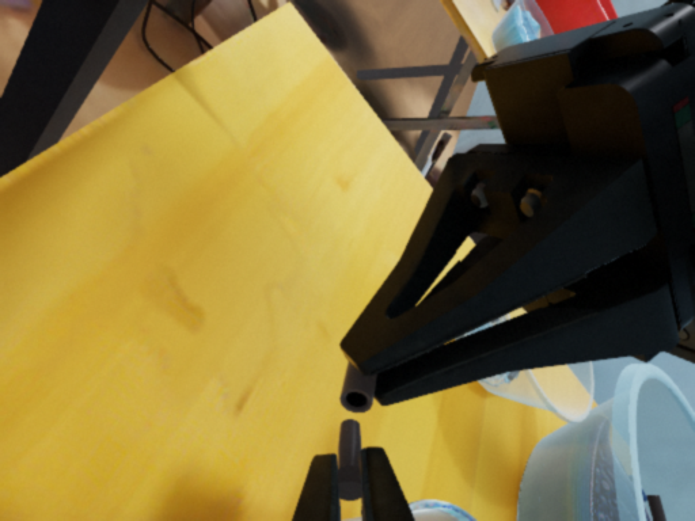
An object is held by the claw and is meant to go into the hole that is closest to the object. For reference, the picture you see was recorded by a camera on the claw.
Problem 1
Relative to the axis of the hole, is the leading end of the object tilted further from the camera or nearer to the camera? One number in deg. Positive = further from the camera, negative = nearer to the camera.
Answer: 0
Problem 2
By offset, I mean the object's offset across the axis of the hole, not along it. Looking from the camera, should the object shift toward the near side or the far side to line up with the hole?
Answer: Far side
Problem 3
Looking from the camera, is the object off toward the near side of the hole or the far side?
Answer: Near side
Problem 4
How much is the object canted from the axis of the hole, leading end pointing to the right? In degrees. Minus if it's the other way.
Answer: -9
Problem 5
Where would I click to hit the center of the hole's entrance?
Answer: (356, 401)
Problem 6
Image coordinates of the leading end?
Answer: (350, 425)
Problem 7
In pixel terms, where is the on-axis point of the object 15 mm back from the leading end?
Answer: (349, 486)
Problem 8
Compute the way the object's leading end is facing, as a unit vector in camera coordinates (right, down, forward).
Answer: [0.01, -0.52, 0.86]
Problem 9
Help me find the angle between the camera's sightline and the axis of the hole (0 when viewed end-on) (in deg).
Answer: 47°
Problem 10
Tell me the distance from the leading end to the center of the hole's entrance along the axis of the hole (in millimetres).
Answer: 12 mm
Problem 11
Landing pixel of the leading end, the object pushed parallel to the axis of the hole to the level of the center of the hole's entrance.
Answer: (358, 388)
